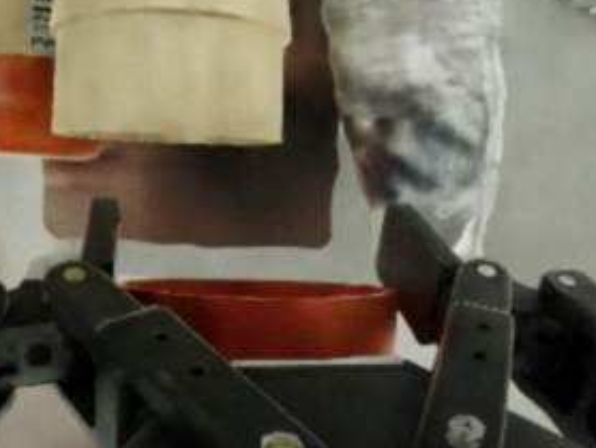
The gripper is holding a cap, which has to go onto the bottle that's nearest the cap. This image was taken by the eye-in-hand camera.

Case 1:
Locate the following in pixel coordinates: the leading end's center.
[256, 286]

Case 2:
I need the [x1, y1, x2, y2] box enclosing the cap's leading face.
[114, 278, 397, 298]

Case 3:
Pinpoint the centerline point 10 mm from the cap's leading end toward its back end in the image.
[254, 324]

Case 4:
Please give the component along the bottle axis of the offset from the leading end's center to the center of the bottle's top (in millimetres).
38.6

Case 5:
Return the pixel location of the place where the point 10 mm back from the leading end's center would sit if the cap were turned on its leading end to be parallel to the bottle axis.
[254, 323]

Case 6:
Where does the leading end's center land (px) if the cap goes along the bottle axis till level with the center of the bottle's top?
[263, 138]

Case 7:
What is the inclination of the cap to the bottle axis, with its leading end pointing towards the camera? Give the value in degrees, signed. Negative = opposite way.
-7.1

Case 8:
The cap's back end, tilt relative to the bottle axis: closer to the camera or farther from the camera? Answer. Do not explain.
Closer

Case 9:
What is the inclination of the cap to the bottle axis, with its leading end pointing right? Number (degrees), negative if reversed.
-0.8

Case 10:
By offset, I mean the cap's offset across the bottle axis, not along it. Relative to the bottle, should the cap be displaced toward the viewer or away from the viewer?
Away from the viewer

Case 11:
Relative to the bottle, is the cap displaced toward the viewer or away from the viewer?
Toward the viewer

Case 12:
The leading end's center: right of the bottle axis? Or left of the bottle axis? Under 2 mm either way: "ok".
Right

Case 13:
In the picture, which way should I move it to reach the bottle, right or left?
left
